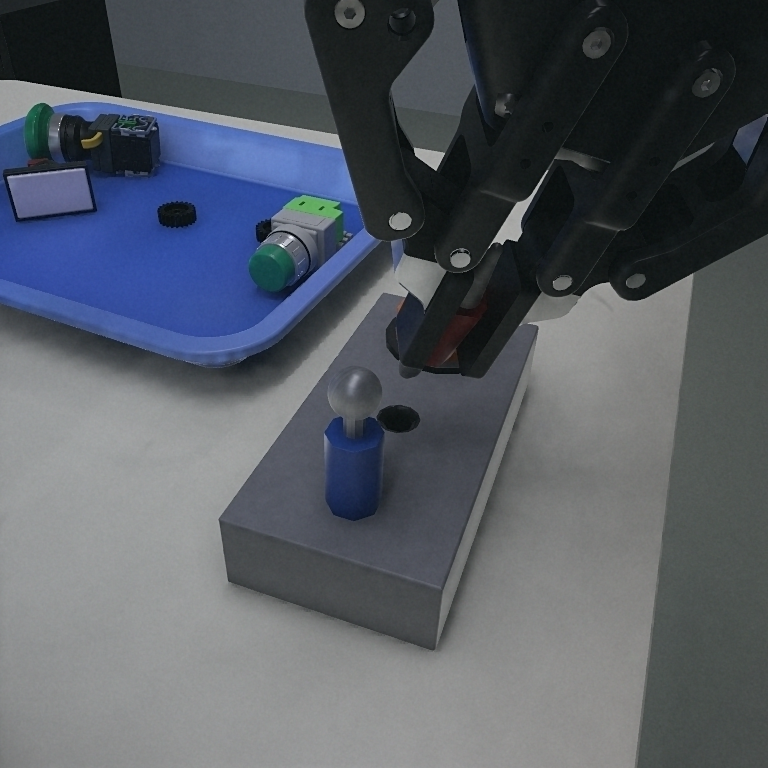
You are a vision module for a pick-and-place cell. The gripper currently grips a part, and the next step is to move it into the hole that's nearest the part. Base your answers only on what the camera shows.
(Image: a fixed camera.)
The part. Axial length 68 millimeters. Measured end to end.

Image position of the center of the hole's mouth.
[398, 418]
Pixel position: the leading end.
[405, 372]
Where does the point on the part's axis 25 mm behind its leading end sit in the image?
[434, 332]
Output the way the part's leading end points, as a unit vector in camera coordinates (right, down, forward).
[-0.34, 0.48, 0.81]
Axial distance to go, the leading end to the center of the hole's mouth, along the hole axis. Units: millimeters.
19.3 mm
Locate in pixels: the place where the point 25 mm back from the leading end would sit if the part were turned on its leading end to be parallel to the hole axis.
[409, 308]
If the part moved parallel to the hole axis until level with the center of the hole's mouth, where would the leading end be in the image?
[402, 416]
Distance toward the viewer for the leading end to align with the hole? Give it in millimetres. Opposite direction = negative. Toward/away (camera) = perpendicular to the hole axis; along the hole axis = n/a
+1.1
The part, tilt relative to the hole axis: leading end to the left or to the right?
left
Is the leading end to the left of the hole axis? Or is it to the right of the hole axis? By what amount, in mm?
1.4 mm right
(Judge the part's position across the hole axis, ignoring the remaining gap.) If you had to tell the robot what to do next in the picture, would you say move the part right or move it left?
I'd say move it left.
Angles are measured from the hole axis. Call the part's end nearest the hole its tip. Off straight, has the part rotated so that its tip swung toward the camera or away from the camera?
Away from the camera
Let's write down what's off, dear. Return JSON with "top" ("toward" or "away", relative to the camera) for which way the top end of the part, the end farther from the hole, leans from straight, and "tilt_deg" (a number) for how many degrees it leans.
{"top": "toward", "tilt_deg": 21}
